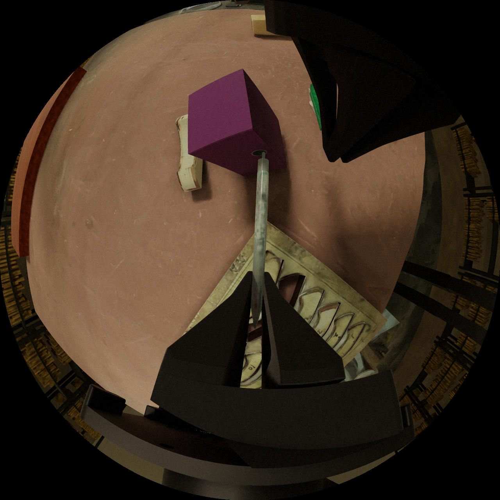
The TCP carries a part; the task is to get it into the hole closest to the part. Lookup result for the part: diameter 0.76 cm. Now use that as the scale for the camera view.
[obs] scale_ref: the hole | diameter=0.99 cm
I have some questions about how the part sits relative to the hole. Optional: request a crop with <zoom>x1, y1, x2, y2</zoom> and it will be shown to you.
<zoom>210, 120, 310, 220</zoom>
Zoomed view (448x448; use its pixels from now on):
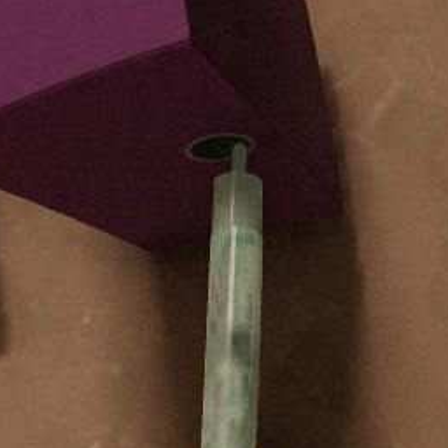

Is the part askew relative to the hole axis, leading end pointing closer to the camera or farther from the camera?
farther

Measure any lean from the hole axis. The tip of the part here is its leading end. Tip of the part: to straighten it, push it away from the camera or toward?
Toward

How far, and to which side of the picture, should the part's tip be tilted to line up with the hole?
8° to the left

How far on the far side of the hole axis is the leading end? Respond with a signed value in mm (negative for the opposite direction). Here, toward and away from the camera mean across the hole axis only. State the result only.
-7.9

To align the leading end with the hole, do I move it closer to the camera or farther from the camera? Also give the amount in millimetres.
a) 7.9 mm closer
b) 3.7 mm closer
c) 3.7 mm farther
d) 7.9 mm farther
d

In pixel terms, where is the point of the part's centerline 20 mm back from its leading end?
[235, 258]

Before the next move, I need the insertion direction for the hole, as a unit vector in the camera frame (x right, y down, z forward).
[-0.11, -0.98, -0.14]

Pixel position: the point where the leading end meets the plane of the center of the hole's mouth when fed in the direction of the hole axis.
[236, 126]

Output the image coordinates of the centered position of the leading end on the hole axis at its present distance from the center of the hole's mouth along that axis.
[222, 164]

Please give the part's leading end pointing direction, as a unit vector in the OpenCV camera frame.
[0.05, -1.00, -0.01]

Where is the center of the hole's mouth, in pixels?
[220, 148]

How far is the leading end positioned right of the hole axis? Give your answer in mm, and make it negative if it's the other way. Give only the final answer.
3.1

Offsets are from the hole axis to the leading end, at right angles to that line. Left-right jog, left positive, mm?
3.1 mm

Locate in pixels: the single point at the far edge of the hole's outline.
[222, 159]

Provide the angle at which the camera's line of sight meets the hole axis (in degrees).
66

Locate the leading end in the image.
[239, 144]

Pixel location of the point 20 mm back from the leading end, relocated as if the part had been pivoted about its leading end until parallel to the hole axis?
[256, 263]

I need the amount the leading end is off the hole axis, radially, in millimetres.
8.5
